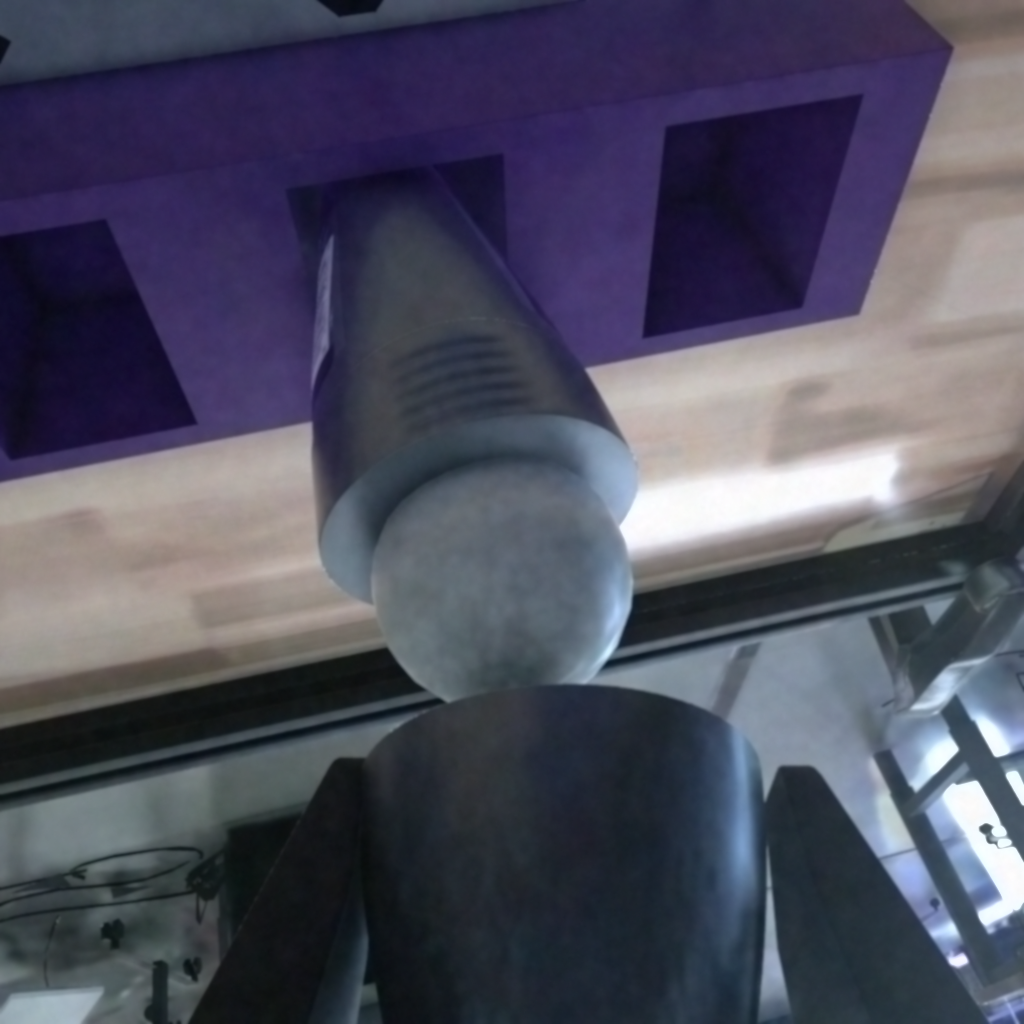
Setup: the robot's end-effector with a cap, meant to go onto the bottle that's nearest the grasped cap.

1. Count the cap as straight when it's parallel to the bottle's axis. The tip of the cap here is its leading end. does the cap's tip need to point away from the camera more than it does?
no

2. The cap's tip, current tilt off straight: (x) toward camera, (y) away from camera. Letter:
y

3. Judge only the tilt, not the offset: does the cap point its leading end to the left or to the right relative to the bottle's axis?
Right

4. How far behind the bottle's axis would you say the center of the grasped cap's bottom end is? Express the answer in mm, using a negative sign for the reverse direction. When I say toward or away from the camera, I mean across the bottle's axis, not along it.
+0.6
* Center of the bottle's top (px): (535, 695)
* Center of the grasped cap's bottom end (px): (559, 790)
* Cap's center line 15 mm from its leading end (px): (564, 927)
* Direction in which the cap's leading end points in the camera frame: [0.00, -0.73, 0.68]
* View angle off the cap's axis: 64°
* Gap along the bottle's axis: 11.7 mm
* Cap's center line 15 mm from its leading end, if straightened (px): (597, 927)
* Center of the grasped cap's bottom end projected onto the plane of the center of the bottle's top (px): (533, 698)
